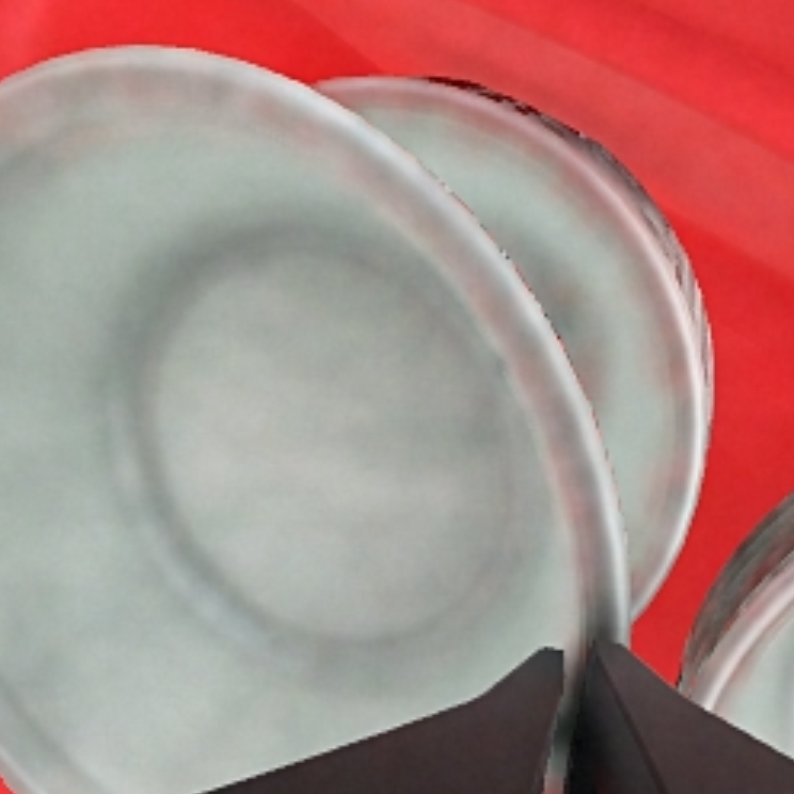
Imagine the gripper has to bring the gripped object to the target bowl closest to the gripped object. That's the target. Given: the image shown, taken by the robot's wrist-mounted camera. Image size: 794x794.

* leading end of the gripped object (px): (315, 453)
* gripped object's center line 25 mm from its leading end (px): (242, 496)
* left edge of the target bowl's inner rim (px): (100, 403)
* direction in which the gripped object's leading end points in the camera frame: [0.47, -0.35, 0.81]
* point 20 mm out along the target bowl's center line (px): (325, 445)
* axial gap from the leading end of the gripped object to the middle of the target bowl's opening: 27.6 mm
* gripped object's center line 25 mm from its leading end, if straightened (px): (259, 489)
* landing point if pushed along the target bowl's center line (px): (364, 422)
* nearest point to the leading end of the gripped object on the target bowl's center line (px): (310, 454)
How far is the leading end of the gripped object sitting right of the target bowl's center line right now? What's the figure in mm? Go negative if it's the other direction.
+1.0
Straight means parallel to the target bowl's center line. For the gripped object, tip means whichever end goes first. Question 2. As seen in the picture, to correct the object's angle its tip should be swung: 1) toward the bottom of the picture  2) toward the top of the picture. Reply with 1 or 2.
1
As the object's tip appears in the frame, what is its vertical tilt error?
Tip tilted up
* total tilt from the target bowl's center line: 9°
